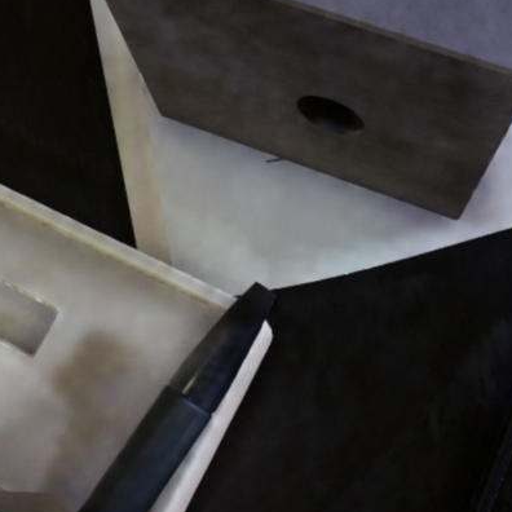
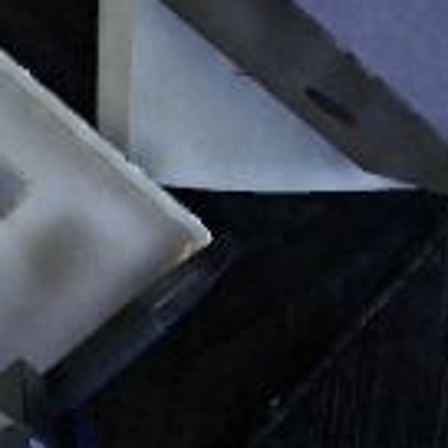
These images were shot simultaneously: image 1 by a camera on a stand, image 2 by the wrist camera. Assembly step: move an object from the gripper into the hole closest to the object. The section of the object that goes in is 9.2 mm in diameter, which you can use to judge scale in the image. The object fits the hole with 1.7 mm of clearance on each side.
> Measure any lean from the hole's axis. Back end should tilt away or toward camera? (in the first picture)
toward
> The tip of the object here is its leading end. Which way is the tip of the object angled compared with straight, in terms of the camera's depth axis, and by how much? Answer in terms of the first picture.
Toward the camera, 6°
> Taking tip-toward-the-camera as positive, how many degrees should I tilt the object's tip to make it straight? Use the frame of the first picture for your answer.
-6 degrees
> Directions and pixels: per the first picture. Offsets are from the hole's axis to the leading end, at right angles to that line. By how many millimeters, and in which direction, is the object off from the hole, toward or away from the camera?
1.3 mm away from the camera
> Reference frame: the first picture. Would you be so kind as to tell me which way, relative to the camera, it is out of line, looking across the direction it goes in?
Away from the camera
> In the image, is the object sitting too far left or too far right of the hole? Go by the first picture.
Right
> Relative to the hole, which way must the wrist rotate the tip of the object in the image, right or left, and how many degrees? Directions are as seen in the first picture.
Left, 12 degrees
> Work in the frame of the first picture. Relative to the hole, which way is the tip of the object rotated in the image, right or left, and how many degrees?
Right, 12 degrees
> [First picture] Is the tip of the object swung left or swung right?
It's swung right.
